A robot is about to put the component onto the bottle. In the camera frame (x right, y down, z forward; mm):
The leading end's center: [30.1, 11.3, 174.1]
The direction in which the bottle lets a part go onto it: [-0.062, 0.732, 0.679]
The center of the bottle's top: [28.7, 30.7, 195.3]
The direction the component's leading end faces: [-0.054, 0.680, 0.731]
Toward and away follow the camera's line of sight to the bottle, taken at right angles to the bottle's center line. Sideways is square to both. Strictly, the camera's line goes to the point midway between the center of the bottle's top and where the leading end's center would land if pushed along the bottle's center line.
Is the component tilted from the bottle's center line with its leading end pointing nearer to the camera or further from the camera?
Further
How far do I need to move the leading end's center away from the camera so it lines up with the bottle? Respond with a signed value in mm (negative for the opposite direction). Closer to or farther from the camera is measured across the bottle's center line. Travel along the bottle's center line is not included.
2
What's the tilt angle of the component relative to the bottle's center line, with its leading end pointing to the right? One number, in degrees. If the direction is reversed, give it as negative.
-1
